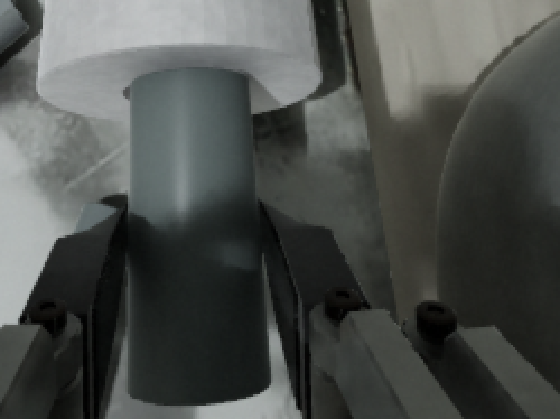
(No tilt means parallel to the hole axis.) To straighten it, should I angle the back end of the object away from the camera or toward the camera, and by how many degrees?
Toward the camera, 3 degrees

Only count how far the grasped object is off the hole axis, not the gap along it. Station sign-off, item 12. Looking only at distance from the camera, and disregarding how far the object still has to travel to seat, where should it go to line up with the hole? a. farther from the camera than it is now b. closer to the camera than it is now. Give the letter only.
a

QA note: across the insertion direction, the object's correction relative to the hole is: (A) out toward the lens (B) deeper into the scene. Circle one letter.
B

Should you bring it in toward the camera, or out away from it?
Out away from it

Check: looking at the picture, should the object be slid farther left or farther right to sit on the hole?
Farther left

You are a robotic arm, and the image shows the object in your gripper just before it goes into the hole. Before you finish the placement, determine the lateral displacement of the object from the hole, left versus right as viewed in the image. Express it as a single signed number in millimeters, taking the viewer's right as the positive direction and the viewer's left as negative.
+3 mm

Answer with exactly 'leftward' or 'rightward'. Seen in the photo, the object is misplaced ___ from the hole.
rightward
